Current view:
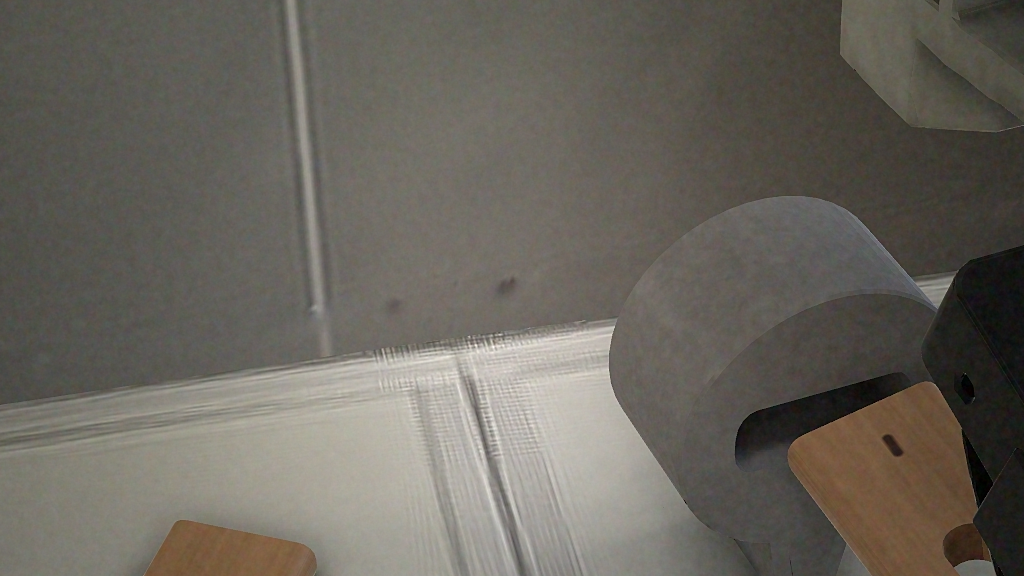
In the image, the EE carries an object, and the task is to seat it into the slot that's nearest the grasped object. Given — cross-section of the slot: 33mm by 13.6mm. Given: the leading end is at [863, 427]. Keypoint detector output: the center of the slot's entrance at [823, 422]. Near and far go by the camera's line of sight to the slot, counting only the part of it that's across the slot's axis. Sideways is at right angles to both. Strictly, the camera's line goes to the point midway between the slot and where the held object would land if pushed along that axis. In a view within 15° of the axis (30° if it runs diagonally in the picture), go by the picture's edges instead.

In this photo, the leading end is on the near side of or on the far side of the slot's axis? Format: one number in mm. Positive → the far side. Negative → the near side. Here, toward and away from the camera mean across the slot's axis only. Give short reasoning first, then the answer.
Leading end at [863, 427], slot at [823, 422]
Gap along the axis ≈ 8.7 mm
Pushed straight in, it lands at [838, 395]
Its miss has a component of 12.2 px to the near side
Scale that way ≈ 3.92 px/mm
Offset = 12.2 / 3.92 = 3.1 mm
Final answer: -3.1
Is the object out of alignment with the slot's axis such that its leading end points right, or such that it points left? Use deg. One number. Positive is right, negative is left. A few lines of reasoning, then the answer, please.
Leading end at [863, 427]
30 mm back along its center line: [957, 542]
If it were straight, that would be at [956, 545]
The difference has a component of 1.9 px right
At about 6.49 px/mm, that's 1.9 / 6.49 = 0.3 mm
Its back end leans asin(0.3 / 30) = 1° that way, so its leading end points left
Final answer: -1
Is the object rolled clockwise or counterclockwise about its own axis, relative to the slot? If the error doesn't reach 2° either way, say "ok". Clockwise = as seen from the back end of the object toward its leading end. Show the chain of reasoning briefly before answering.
Across its leading end, its midline runs from [788, 461] to [937, 393]
Matched to the slot, that would run from [787, 448] to [937, 406]
So it's rolled about 11° counterclockwise
Final answer: counterclockwise
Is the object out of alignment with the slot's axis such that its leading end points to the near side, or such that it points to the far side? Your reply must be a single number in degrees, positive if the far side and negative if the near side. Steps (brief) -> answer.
If it were straight, the object would be seen about 50° from end-on
It's seen about 49° from end-on
Its back end leans 50 - 49 = 1° to the near side, so its leading end points to the far side
Final answer: 1
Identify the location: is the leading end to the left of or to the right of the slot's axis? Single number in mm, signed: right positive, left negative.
4.7
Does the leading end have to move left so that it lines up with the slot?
yes
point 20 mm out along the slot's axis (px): [881, 497]
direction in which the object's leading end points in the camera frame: [-0.37, -0.55, 0.75]
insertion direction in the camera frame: [-0.37, -0.57, 0.74]
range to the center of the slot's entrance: 40.0 cm
